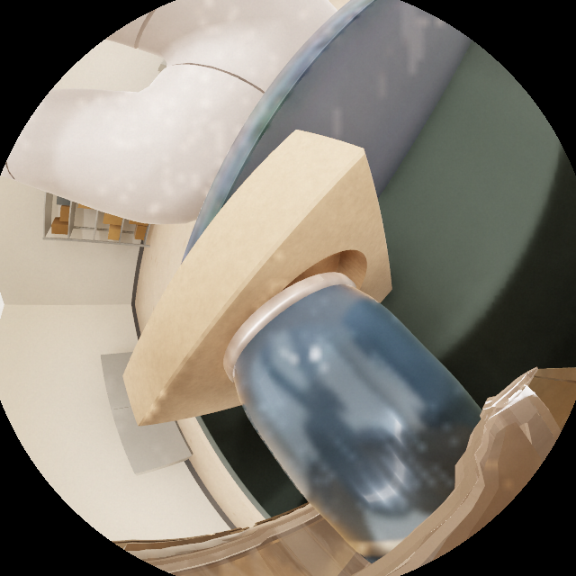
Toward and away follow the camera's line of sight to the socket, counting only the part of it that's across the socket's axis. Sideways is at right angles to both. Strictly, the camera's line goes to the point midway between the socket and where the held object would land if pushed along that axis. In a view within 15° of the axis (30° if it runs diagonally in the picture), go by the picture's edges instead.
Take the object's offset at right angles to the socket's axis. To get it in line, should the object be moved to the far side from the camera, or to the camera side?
To the far side from the camera, 4 mm.
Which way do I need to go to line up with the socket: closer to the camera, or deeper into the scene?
Deeper into the scene.
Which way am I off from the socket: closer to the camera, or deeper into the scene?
Closer to the camera.
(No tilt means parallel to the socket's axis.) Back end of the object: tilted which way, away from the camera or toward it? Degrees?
Toward the camera, 4°
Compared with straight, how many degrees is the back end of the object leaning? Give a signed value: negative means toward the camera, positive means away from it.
-4°
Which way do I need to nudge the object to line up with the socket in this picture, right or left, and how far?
Right, 9 mm
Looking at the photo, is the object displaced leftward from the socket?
Yes
